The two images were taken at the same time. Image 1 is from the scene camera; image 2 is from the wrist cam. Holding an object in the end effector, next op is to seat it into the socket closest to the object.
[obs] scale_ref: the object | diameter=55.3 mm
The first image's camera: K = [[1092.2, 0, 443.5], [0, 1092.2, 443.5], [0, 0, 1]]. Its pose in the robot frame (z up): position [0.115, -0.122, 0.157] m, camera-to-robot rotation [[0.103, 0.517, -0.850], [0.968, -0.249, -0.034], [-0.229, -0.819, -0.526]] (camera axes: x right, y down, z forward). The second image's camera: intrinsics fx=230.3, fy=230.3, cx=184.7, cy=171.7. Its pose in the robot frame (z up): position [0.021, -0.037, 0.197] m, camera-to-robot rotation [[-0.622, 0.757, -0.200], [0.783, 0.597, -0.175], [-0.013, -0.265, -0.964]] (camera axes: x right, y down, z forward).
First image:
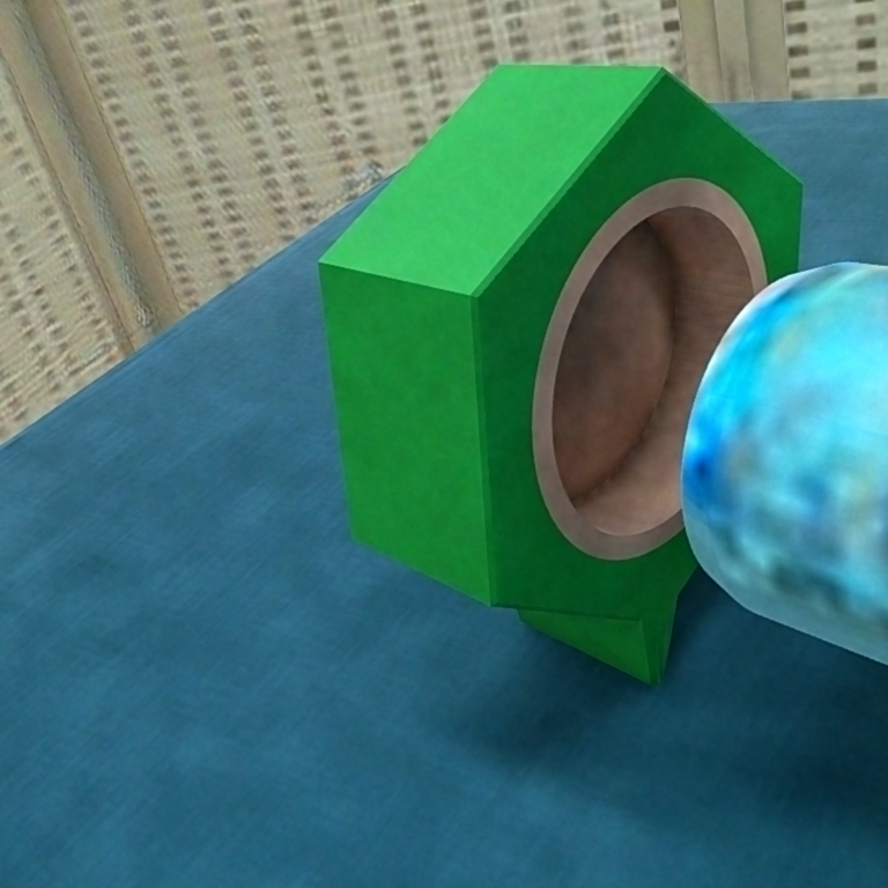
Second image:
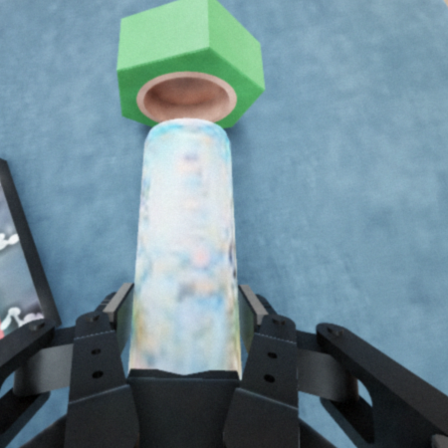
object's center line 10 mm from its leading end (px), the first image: (835, 448)
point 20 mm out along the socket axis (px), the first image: (769, 402)
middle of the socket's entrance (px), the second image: (186, 105)
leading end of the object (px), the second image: (187, 137)
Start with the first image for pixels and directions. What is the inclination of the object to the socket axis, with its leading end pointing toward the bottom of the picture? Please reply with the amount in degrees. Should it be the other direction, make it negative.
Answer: 1
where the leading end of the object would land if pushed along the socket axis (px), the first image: (669, 404)
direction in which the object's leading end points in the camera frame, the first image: [-0.67, -0.23, 0.71]
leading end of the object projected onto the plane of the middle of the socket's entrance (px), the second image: (187, 109)
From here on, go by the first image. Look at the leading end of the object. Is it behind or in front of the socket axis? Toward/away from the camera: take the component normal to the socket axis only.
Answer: behind
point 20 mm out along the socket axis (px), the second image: (186, 132)
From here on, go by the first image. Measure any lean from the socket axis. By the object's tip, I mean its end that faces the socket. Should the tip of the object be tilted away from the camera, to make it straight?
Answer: No
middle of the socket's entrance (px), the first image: (663, 376)
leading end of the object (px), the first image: (776, 433)
